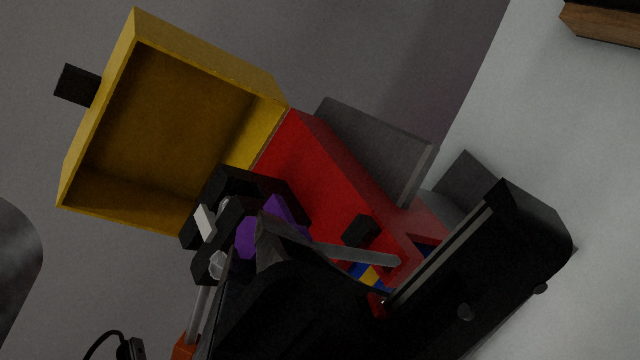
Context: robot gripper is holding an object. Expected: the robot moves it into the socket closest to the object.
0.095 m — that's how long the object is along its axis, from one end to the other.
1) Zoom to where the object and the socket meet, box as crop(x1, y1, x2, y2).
crop(360, 210, 460, 310)
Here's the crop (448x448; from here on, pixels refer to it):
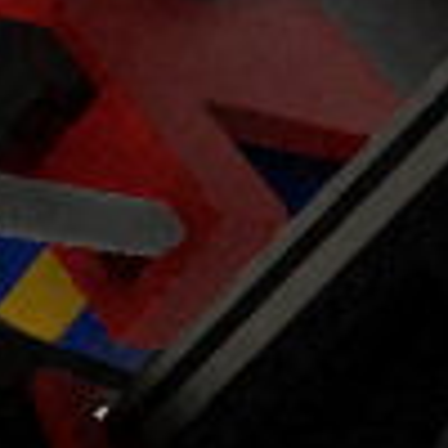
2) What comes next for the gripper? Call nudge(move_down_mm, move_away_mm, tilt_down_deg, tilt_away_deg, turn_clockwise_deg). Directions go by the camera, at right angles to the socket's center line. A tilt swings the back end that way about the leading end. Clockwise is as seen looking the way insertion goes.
nudge(2.8, 10.0, 0, 1, 0)
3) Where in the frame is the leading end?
[177, 232]
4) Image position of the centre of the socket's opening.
[113, 249]
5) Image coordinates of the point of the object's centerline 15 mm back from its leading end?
[94, 219]
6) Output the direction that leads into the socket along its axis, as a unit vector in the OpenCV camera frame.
[0.72, 0.20, 0.66]
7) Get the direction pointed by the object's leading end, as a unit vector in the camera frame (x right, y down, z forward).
[0.71, 0.21, 0.68]
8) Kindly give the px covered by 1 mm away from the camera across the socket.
6.8
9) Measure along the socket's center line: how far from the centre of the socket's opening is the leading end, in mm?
1.3 mm
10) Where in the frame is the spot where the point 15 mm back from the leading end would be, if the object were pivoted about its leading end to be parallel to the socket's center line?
[91, 220]
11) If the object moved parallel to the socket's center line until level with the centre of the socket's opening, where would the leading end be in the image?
[184, 234]
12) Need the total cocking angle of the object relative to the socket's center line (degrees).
1°
